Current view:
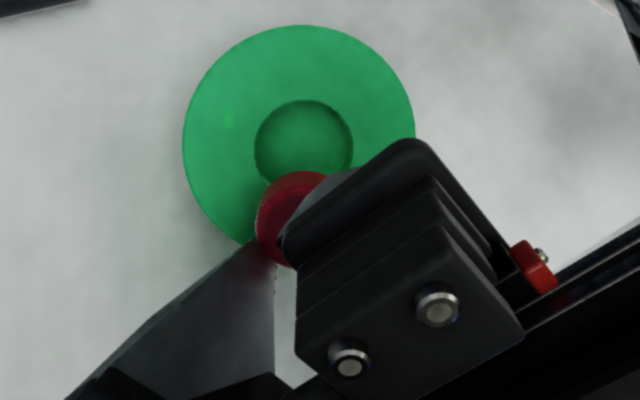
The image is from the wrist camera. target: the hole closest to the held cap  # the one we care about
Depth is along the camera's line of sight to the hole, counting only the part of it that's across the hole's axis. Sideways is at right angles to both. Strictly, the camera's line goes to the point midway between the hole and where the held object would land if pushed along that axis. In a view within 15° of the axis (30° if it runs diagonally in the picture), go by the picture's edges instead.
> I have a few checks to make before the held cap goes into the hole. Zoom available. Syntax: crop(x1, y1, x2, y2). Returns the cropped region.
crop(150, 20, 530, 400)
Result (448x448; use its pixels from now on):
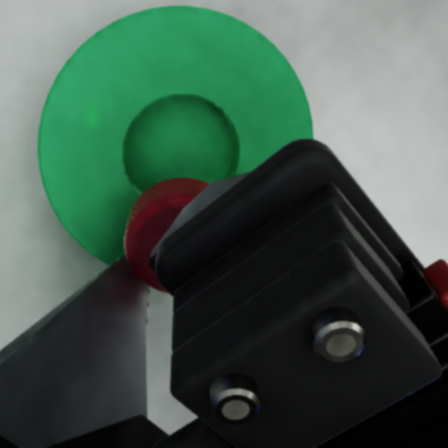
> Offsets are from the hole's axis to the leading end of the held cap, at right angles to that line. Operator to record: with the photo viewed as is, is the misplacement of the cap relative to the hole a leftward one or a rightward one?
Leftward
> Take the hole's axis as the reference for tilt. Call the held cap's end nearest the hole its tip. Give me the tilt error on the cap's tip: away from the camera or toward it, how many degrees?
Toward the camera, 4°
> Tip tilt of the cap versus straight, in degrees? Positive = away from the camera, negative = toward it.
-4°
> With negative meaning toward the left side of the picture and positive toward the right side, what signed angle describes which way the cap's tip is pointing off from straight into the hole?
+14°
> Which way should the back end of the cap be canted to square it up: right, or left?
It should be canted right.
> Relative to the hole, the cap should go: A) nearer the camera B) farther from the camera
A
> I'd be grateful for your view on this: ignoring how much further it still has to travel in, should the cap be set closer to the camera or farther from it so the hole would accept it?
closer
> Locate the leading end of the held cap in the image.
(183,228)
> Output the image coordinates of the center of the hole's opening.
(182,154)
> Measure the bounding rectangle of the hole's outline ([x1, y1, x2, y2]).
[122, 94, 239, 211]
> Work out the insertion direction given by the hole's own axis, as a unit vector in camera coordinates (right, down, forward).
[-0.18, -0.30, 0.94]
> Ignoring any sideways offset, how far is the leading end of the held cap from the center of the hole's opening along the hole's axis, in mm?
Can't tell exactly when looking along the axis: about 0 to 15 mm. A side view would help.
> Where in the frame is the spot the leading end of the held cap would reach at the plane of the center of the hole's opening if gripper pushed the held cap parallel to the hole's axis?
(179,219)
